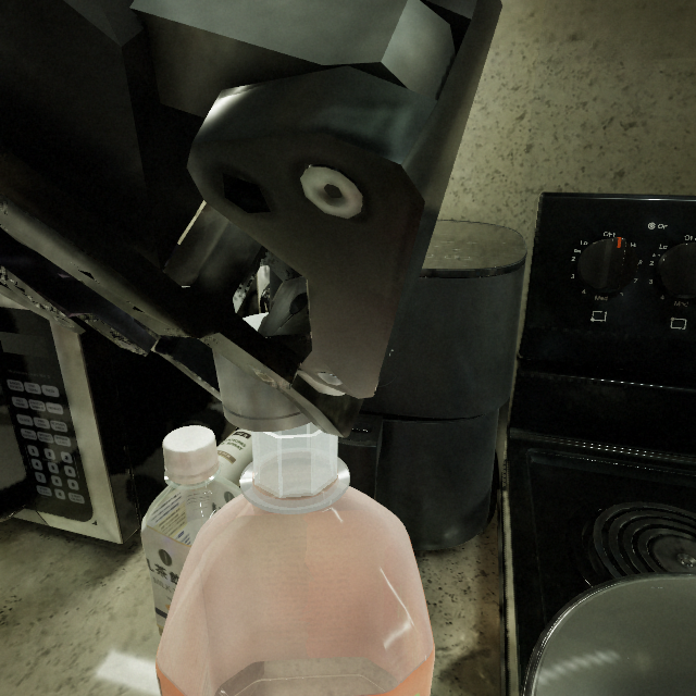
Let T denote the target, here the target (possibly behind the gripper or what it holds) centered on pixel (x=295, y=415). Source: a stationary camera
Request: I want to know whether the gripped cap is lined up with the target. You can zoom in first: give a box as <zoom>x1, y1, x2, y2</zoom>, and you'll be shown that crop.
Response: <zoom>190, 340, 380, 530</zoom>
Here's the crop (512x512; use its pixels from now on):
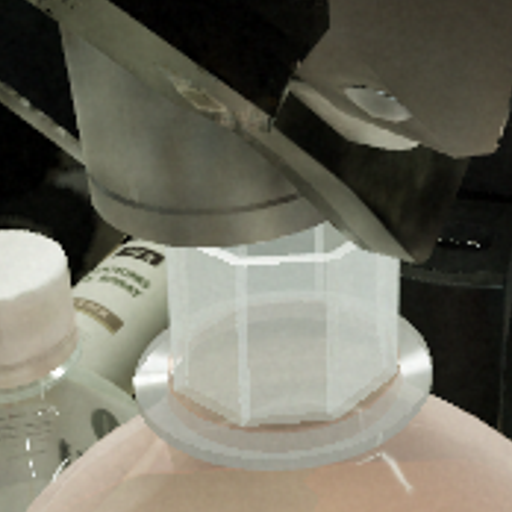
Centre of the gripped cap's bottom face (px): [241, 169]
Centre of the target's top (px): [283, 202]
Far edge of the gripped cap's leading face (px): [240, 101]
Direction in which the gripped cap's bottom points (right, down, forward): [0.08, 0.91, 0.42]
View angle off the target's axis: 61°
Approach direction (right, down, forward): [-0.01, 0.93, 0.36]
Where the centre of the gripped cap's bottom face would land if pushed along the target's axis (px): [243, 203]
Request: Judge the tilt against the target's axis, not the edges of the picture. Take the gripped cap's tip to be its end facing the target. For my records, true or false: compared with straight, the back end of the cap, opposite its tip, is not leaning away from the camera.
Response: True
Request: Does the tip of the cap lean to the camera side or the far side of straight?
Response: It leans to the far side, by 3°.
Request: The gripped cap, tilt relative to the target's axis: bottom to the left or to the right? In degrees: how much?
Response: Right, 6°
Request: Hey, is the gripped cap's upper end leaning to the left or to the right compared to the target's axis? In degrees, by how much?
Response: Left, 6°
